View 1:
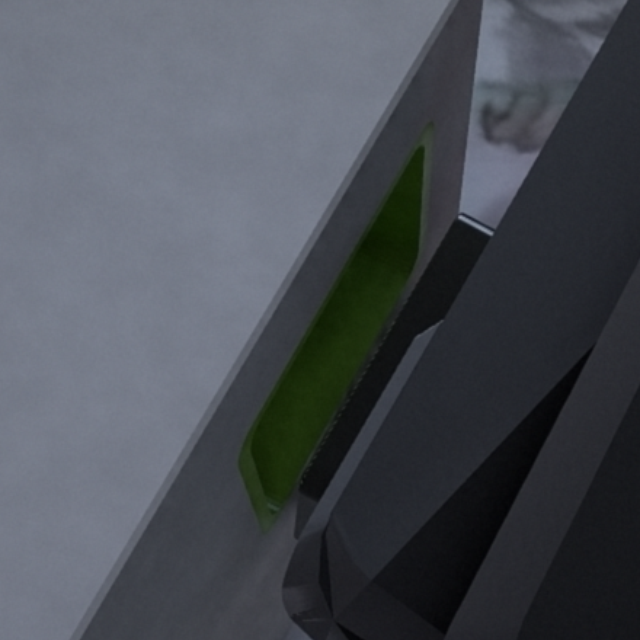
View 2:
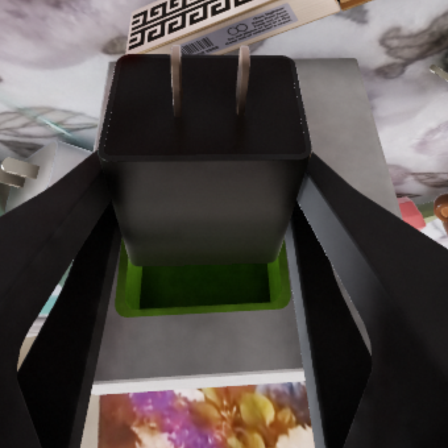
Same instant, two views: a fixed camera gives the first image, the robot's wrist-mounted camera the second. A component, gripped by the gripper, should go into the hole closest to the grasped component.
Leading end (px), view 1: (372, 379)
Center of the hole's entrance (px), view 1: (345, 338)
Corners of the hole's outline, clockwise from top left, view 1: (425, 133), (418, 260), (273, 521), (247, 441)
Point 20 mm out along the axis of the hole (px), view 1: (495, 406)
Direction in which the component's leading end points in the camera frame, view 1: [-0.88, -0.48, 0.07]
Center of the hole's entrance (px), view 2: (203, 247)
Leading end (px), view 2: (205, 215)
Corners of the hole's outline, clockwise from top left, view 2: (134, 198), (271, 194), (282, 301), (123, 310)
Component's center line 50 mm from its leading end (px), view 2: (207, 106)
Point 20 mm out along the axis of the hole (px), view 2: (202, 223)
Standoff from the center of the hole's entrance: 4 mm
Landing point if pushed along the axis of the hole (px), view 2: (205, 219)
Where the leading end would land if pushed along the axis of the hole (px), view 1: (345, 367)
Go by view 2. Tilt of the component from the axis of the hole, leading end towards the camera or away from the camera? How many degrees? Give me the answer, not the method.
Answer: Towards, 6°
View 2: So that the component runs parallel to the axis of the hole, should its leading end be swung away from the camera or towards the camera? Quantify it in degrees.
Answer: Away, 6°
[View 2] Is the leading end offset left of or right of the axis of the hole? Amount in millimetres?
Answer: Right, 1 mm
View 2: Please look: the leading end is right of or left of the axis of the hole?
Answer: Right
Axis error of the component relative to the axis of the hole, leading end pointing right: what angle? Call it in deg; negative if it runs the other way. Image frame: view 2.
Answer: -2
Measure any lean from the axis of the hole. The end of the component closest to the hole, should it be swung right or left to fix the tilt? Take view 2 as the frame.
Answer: It should be swung right.
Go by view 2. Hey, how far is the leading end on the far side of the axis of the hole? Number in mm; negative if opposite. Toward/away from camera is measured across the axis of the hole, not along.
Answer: 8
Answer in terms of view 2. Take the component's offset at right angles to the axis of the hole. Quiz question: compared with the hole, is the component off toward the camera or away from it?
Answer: Away from it
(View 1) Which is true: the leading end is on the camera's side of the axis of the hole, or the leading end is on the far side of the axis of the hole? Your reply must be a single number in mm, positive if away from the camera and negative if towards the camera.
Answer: 7
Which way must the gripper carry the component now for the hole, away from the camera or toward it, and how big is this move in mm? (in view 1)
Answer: Toward the camera, 7 mm.
